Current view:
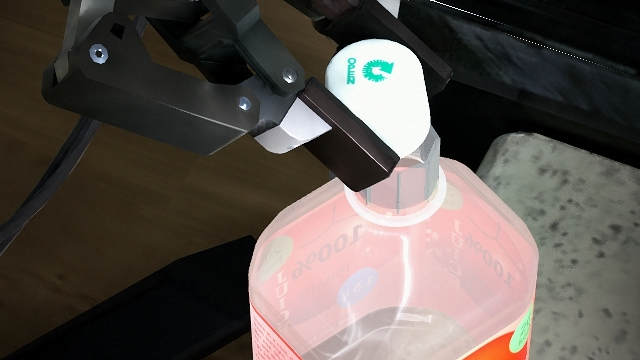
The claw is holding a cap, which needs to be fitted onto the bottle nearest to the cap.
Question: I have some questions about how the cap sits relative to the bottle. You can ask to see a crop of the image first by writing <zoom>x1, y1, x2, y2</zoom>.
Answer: <zoom>240, 0, 480, 240</zoom>
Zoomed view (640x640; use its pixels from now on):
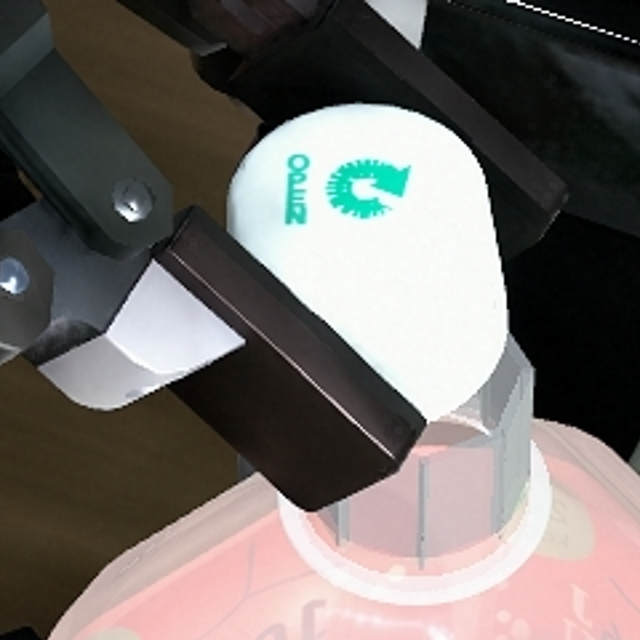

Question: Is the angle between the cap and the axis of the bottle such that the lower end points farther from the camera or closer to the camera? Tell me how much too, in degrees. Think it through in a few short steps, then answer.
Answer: If it were straight, the cap would be seen about 40° from end-on
It's seen about 40° from end-on
Its top leans 40 - 40 = 0°
Final answer: 0 degrees

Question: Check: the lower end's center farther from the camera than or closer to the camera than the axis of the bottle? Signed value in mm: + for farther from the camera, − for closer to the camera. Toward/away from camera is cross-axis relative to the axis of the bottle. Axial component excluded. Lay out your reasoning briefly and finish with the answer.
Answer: Lower end at (367, 328), bottle at (417, 375)
Gap along the axis ≈ 5.7 mm
Pushed straight on, it lands at (367, 359)
Its miss has a component of 14.4 px farther from the camera
Scale that way ≈ 6.61 px/mm
Offset = 14.4 / 6.61 = 2.2 mm
Final answer: 2.2

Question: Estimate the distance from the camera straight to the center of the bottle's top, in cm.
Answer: 76.9 cm

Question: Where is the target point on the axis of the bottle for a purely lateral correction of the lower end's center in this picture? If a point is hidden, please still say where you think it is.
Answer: (418, 343)

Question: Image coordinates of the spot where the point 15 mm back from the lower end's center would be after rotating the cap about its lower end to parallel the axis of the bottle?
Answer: (369, 244)

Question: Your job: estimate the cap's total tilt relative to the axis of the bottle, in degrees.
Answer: 4
